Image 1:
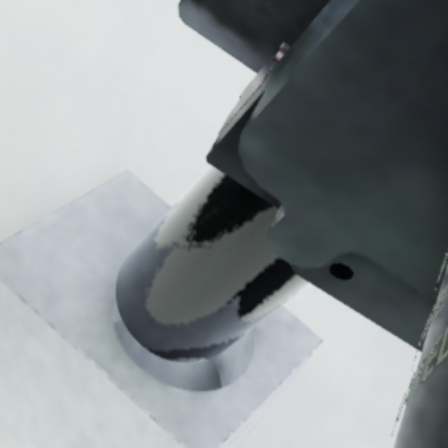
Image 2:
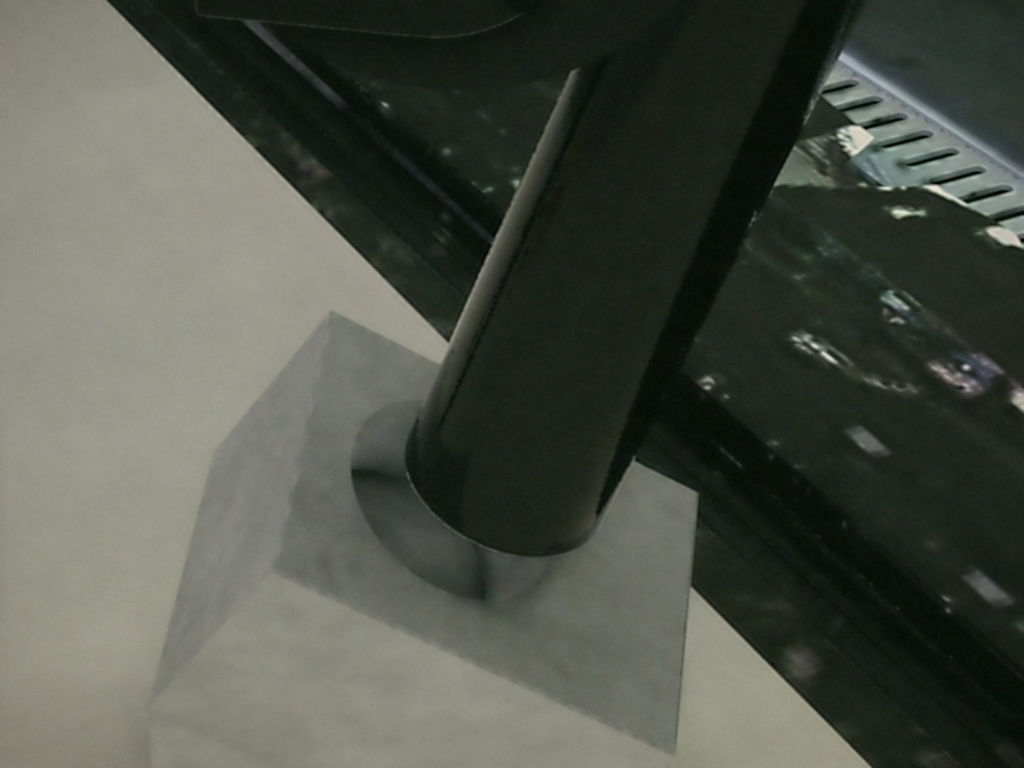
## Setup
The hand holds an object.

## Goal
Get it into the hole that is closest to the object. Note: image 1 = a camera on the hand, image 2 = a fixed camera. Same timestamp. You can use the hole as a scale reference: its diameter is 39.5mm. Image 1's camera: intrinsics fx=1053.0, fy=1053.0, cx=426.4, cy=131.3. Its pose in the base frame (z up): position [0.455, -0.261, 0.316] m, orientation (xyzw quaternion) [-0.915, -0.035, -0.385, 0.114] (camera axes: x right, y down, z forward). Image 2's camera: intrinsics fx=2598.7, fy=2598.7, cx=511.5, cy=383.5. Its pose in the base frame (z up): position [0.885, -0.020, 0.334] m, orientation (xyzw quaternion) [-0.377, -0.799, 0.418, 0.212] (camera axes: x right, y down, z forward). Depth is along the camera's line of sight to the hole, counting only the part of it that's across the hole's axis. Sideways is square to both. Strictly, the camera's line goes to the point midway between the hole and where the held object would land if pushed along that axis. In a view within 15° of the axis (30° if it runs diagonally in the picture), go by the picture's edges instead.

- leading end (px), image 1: x=178, y=299
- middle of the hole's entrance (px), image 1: x=185, y=327
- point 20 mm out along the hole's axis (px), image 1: x=215, y=280
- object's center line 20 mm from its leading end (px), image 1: x=211, y=270
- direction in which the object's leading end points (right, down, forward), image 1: [-0.56, 0.48, 0.68]
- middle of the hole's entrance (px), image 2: x=453, y=497
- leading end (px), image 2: x=500, y=488
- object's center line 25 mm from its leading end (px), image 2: x=553, y=378
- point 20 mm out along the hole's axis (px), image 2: x=514, y=434
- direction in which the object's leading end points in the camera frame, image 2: [-0.34, 0.74, 0.58]
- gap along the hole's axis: 6.5 mm
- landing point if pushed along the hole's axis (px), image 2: x=481, y=508
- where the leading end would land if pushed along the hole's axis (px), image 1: x=169, y=314
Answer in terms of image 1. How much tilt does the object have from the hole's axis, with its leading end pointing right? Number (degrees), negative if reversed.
-8.7
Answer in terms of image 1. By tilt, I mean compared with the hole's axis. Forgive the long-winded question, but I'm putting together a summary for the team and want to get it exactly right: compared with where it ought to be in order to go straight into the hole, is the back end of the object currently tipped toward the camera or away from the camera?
Toward
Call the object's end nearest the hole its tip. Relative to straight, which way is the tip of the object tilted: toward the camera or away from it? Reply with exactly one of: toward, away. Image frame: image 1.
away
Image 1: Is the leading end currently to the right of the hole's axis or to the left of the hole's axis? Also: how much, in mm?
5.4 mm left
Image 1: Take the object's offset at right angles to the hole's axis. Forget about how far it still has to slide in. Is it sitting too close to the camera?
No
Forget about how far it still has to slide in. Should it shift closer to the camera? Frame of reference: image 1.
Yes
